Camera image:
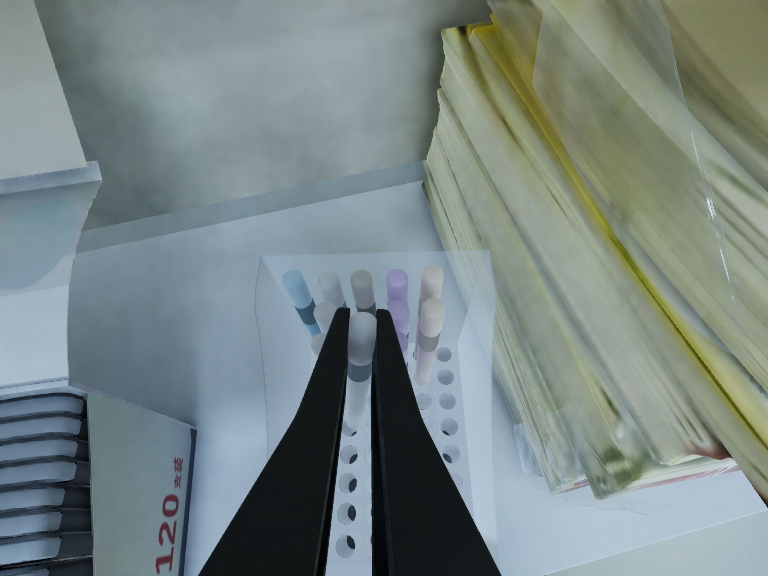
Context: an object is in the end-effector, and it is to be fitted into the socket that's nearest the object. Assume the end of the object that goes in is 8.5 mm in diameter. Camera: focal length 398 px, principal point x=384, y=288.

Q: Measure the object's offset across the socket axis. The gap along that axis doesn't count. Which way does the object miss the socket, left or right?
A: right

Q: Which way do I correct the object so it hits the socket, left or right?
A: left

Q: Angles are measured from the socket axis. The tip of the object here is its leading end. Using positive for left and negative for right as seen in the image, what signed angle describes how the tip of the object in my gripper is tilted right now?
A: 7.1°

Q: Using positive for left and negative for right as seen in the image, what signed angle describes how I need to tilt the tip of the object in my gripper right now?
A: -7.1°

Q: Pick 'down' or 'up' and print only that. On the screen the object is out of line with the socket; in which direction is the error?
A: up
